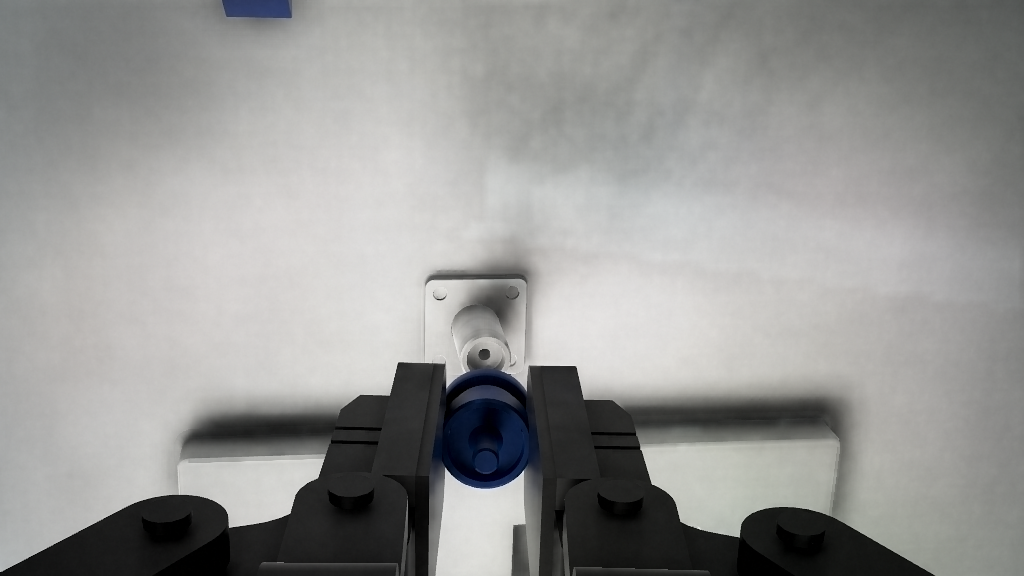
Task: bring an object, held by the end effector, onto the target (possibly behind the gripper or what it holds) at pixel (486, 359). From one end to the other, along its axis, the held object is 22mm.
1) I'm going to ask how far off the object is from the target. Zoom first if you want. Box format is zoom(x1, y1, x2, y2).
zoom(360, 280, 630, 550)
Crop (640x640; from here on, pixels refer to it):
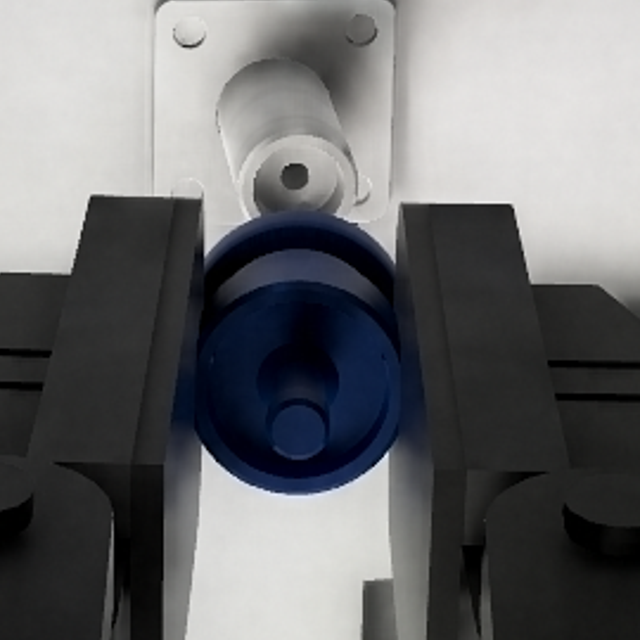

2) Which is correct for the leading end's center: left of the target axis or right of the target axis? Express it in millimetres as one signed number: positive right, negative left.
-3

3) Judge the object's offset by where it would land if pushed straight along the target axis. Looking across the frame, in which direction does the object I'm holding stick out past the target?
To the left.

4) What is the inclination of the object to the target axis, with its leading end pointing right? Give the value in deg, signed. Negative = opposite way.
4.5

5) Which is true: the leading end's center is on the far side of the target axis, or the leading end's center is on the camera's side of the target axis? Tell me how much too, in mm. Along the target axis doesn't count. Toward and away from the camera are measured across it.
3 mm to the far side

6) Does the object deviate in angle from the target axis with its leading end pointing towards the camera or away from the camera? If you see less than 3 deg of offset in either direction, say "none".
Away

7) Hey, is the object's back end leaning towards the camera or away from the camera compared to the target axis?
Towards
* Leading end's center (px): (297, 316)
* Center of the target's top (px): (298, 188)
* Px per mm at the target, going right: 14.8
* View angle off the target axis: 22.7 deg
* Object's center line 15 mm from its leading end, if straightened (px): (328, 422)
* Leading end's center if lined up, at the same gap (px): (325, 269)
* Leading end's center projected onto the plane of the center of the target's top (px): (273, 233)
